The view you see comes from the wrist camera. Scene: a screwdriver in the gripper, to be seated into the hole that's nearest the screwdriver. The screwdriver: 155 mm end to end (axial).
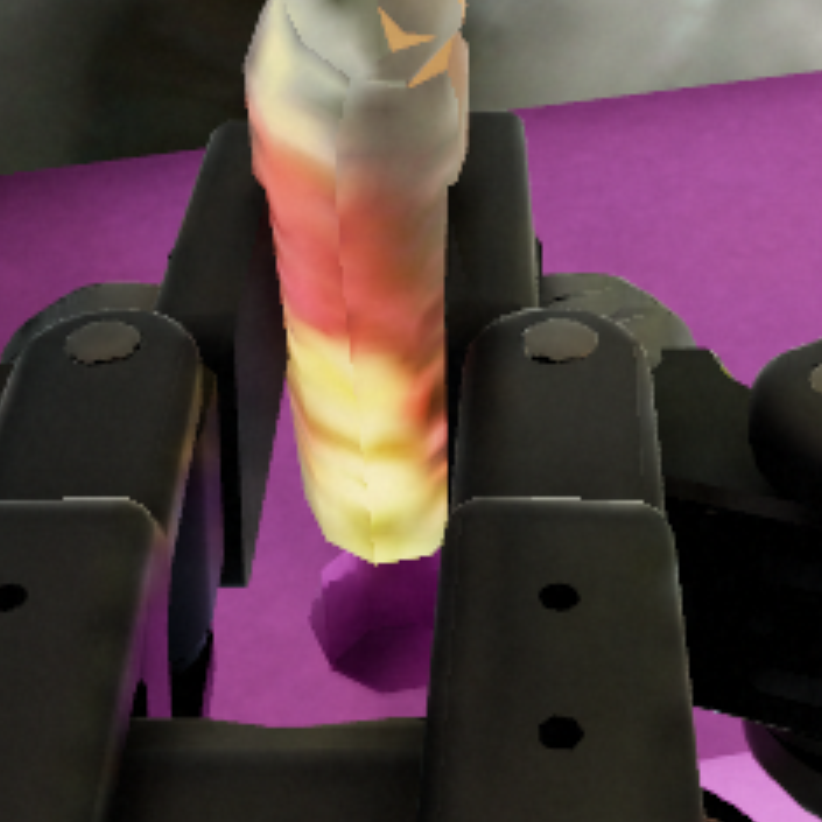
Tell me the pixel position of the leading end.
[391, 480]

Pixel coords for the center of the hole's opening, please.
[397, 607]

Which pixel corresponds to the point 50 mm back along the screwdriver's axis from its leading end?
[359, 170]

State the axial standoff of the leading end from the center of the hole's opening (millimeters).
24 mm

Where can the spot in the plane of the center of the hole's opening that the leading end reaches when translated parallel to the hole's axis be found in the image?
[401, 624]

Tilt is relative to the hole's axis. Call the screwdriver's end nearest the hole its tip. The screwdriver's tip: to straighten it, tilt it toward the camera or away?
Toward, by 8.4°.

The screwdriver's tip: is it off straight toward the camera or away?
Away, by 8.4°.

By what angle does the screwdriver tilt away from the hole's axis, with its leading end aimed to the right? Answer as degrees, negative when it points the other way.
+1.0

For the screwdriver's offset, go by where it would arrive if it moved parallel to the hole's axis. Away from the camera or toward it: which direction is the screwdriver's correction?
Away from the camera.

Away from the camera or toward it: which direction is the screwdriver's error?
Toward the camera.

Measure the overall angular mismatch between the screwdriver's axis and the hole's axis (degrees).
8.4 degrees
